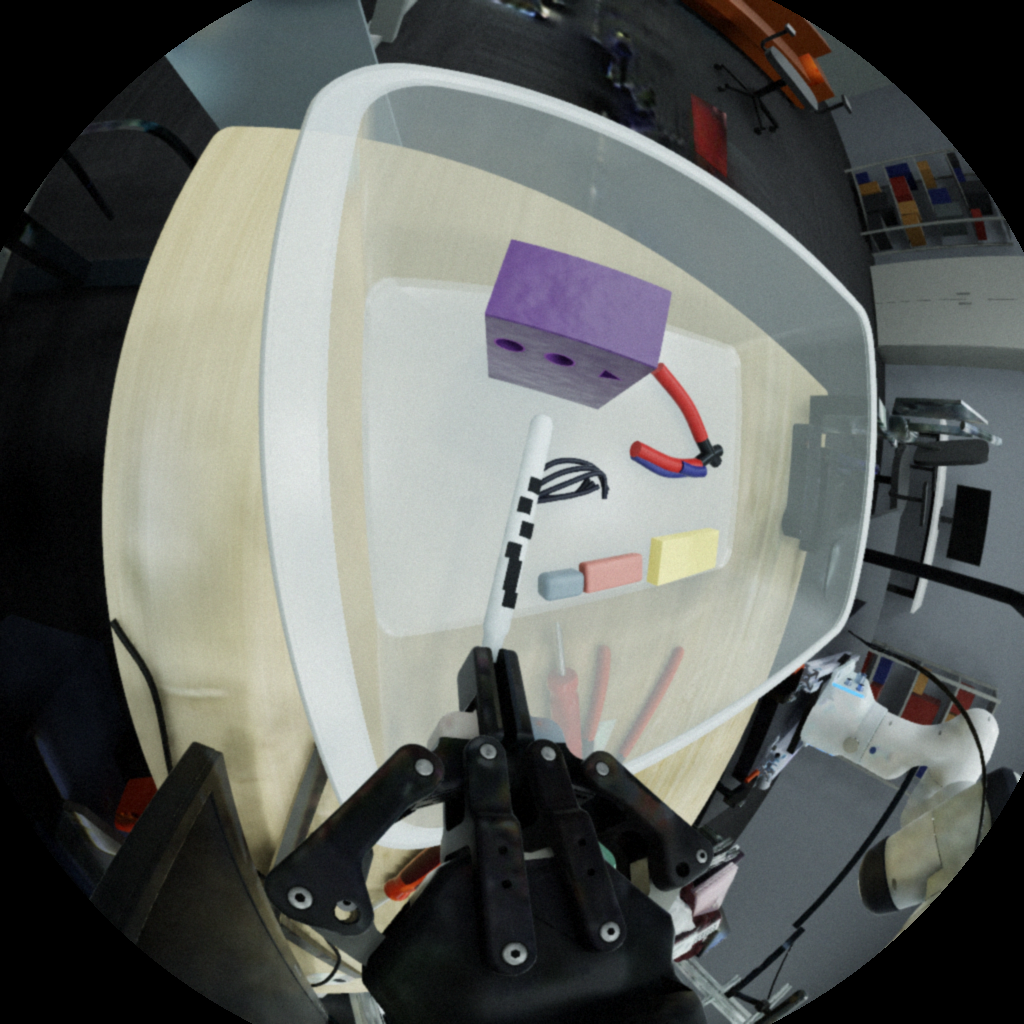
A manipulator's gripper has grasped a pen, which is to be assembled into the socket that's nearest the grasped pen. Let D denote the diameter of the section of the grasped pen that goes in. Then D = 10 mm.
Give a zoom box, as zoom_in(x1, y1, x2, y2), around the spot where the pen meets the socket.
zoom_in(470, 280, 700, 510)
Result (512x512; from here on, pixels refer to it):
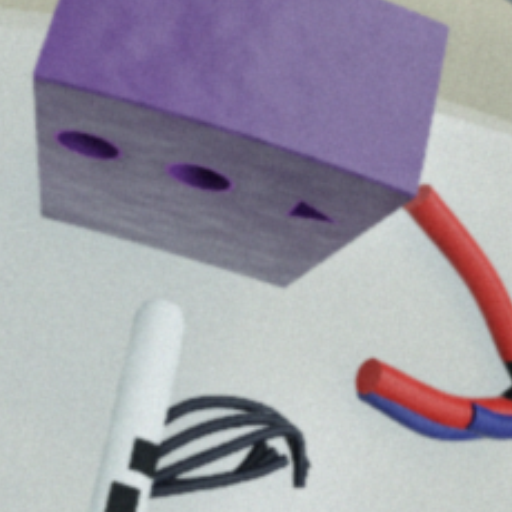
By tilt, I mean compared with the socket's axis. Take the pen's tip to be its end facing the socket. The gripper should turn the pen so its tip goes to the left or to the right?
So the tip goes to the right.
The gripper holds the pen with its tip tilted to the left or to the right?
The tip is tilted to the left.
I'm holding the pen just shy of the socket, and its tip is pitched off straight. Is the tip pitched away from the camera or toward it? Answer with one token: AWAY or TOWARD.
AWAY
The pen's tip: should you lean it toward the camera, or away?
toward
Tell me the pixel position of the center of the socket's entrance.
[199, 177]
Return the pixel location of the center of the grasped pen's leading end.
[161, 309]
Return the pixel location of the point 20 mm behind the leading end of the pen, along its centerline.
[141, 402]
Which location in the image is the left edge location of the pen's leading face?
[138, 304]
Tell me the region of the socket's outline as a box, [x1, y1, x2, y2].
[169, 164, 230, 190]
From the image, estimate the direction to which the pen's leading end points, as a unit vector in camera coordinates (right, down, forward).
[0.22, -0.94, 0.26]
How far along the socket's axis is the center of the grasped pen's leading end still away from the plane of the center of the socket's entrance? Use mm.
29.1 mm
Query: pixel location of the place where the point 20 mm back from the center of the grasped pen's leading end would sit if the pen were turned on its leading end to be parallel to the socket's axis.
[133, 409]
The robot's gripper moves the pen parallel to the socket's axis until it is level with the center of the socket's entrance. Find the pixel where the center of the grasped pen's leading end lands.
[199, 173]
